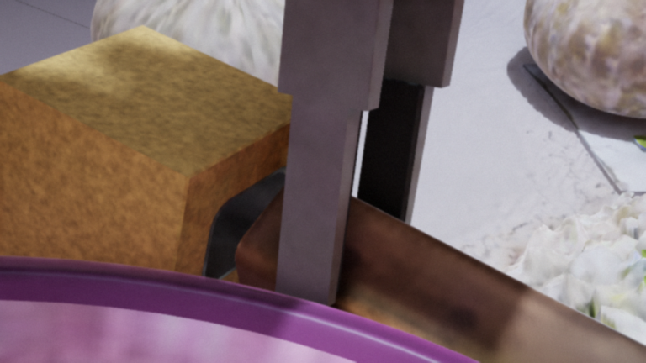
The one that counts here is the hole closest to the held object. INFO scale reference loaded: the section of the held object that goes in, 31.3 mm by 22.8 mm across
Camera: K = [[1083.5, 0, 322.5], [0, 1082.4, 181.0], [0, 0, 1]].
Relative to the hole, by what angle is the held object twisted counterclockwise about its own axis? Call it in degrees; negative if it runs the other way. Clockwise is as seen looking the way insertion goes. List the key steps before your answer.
Across its leading end, its midline runs from (233, 274) to (302, 187)
Matched to the hole, that would run from (234, 254) to (300, 207)
So it's rolled about 27° counterclockwise
So: 27
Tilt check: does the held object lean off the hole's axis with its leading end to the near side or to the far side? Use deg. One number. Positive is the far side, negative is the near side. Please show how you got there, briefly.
Leading end at (269, 229)
50 mm back along its center line: (443, 321)
If it were straight, that would be at (443, 320)
The difference has a component of 0.8 px to the far side
At about 0.91 px/mm, that's 0.8 / 0.91 = 0.9 mm
Its back end leans asin(0.9 / 50) = 1° that way, so its leading end points to the near side
So: -1
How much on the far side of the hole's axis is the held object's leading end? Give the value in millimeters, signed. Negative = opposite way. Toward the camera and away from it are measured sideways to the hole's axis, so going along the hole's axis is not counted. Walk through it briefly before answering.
Leading end at (269, 229), hole at (246, 226)
Gap along the axis ≈ 5.1 mm
Pushed straight in, it lands at (252, 221)
Its miss has a component of 2.9 px to the far side
Scale that way ≈ 1.58 px/mm
Offset = 2.9 / 1.58 = 1.8 mm
So: 1.8
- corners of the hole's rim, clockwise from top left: (216, 210), (289, 165), (272, 240), (202, 289)
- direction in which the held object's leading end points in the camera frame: [-0.84, -0.42, 0.34]
